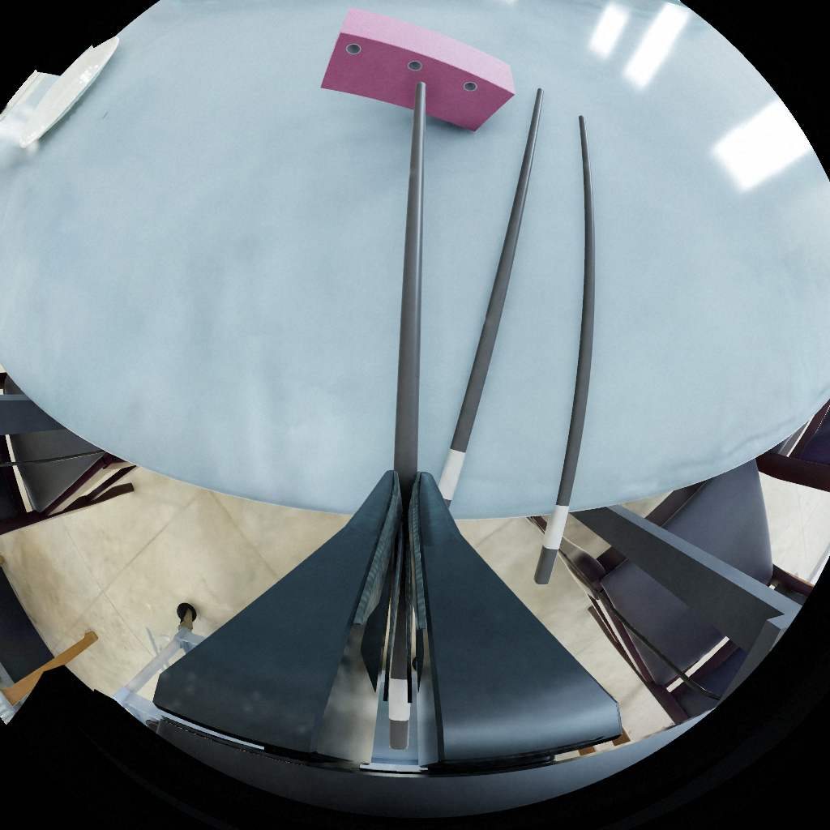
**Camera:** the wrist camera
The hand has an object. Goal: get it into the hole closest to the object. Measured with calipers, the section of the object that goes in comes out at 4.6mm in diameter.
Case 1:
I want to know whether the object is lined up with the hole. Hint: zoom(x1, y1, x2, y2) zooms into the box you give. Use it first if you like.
zoom(380, 40, 480, 140)
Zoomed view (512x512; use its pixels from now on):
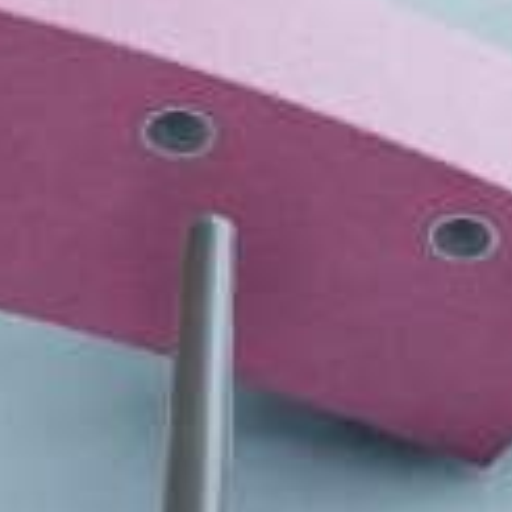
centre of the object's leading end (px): [208, 226]
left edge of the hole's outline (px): [146, 132]
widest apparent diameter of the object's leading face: 52 px
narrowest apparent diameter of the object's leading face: 36 px
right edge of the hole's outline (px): [210, 134]
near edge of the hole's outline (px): [179, 111]
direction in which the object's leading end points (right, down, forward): [0.03, -1.00, 0.03]
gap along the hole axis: 12 mm
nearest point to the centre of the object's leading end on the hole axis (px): [174, 203]
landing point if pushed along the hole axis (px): [212, 155]
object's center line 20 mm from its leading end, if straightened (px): [202, 364]

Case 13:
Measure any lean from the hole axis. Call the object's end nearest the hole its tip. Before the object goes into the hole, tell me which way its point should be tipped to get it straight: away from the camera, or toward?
Toward

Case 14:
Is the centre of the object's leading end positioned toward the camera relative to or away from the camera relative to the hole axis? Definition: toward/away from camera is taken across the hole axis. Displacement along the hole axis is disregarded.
away

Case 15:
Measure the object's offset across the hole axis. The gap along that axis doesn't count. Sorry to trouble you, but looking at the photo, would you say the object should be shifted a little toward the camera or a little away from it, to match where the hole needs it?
toward
